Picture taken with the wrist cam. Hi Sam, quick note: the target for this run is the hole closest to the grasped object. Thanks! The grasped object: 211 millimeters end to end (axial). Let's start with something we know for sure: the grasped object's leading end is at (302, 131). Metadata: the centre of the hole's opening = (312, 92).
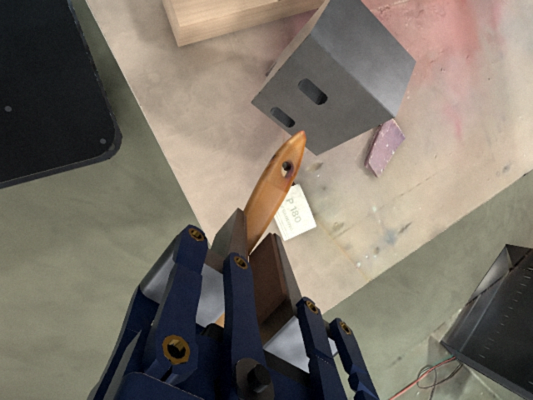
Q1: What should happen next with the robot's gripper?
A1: Move the grasped object 7 mm left and 2 mm towards the camera. Then guide it straight in.
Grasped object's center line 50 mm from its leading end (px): (270, 190)
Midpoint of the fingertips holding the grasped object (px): (248, 238)
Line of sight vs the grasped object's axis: 55 degrees
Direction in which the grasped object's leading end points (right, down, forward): [0.45, -0.83, 0.35]
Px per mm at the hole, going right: 1.4
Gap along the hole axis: 32 mm
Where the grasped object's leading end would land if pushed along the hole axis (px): (319, 99)
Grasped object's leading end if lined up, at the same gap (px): (294, 124)
